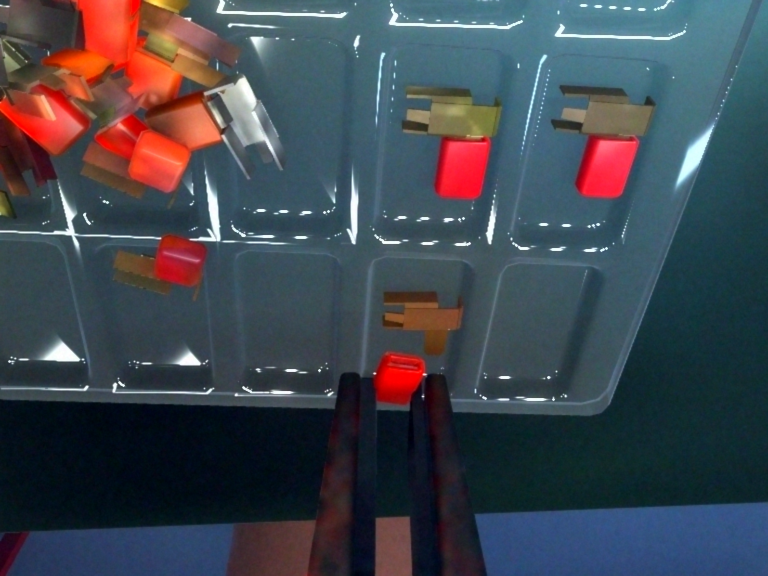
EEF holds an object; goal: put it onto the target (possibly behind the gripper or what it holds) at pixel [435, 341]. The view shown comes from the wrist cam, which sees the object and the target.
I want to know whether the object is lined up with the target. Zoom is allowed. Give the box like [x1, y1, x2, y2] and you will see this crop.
[310, 260, 470, 420]
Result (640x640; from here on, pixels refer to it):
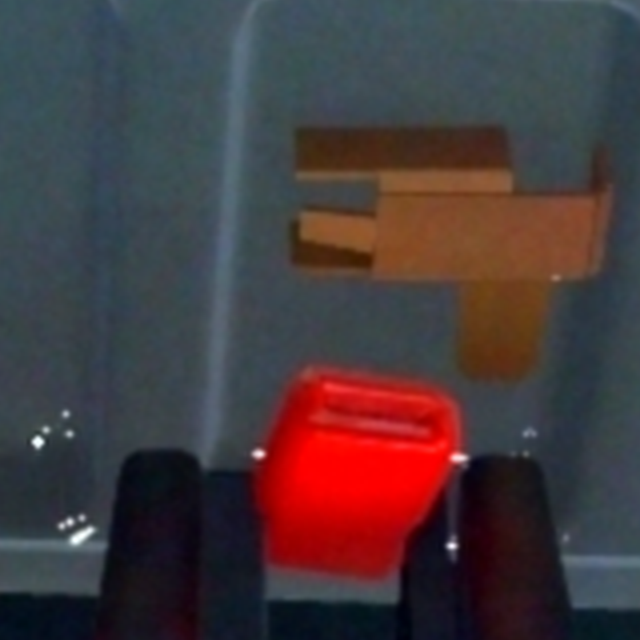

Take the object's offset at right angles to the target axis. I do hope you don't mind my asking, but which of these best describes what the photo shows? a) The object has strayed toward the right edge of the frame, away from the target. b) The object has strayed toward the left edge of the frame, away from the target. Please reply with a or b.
b

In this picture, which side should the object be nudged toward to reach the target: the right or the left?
It should be nudged toward the right.

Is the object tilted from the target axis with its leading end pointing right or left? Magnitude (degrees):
3° right

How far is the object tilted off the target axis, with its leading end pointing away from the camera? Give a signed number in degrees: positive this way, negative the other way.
-10

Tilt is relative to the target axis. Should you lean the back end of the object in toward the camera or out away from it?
toward

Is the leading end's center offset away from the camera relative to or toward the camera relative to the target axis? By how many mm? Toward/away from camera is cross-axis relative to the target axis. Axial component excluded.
3.0 mm toward

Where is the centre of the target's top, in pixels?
[500, 326]

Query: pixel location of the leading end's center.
[346, 440]

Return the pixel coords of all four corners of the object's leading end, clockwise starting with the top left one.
[293, 358], [459, 384], [395, 516], [238, 493]

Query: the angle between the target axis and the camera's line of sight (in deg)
42

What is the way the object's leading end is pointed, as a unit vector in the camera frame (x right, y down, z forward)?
[0.00, -0.74, 0.67]

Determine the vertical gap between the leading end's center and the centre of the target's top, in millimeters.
10.2

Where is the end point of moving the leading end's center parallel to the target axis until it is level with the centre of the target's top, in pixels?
[335, 300]
